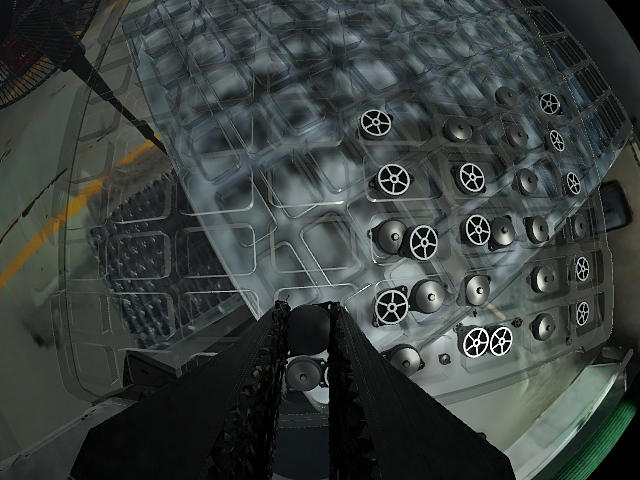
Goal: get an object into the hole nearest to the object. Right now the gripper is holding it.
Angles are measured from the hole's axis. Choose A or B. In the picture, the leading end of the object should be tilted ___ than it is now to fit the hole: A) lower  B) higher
B

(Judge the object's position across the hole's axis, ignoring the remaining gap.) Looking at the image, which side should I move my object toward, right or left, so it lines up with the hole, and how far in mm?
Right, 4.0 mm

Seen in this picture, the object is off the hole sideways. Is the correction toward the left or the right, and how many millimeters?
Toward the right, 4.0 mm

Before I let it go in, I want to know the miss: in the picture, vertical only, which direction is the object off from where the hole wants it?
Down

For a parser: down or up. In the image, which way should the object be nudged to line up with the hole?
up

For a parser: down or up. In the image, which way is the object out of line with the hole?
down
